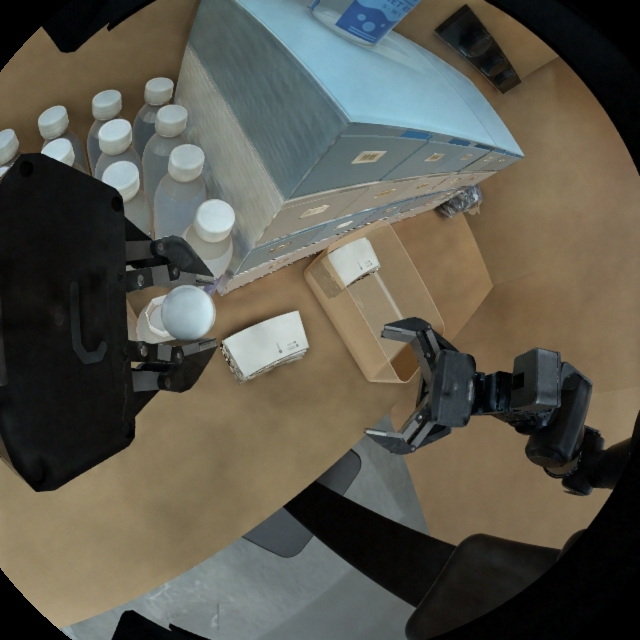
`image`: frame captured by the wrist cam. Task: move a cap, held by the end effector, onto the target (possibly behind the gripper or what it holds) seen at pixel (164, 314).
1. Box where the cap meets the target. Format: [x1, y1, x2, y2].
[130, 250, 260, 380]
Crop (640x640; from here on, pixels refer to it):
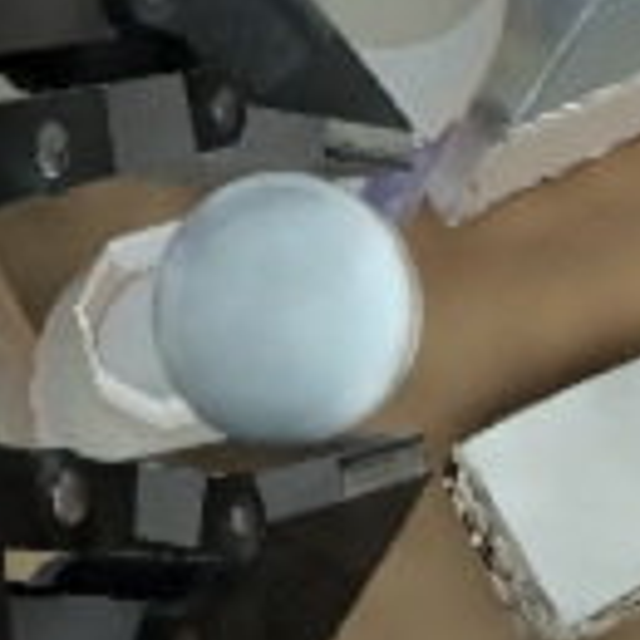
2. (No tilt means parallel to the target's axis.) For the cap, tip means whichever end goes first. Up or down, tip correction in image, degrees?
Down 14°
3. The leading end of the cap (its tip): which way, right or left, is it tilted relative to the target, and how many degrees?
Right, 9°
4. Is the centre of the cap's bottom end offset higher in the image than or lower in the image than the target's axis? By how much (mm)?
Lower, 1.1 mm
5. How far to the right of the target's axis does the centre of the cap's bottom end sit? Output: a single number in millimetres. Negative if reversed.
17.5
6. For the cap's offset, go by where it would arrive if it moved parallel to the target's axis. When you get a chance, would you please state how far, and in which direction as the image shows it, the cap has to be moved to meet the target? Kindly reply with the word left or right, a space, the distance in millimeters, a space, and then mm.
left 17.5 mm
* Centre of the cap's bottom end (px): [297, 309]
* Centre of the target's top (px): [168, 316]
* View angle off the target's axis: 13°
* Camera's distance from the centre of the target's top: 19.6 cm
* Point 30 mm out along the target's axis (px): [162, 258]
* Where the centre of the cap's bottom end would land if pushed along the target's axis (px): [289, 338]
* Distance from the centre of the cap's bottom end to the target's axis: 17.5 mm
